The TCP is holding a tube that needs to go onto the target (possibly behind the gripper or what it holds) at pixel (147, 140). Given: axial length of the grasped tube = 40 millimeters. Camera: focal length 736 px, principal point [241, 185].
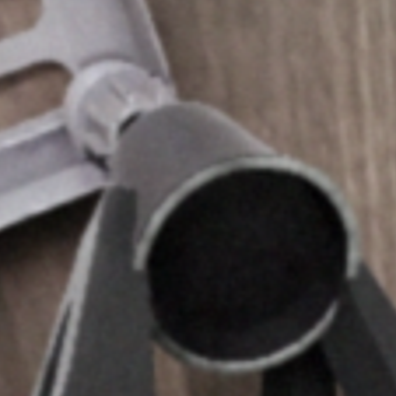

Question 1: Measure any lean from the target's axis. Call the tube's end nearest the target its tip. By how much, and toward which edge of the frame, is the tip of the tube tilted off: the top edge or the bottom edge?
5.6° toward the top edge

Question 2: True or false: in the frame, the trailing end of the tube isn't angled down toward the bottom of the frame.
False

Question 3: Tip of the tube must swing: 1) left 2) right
1

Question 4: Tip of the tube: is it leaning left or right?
Right.
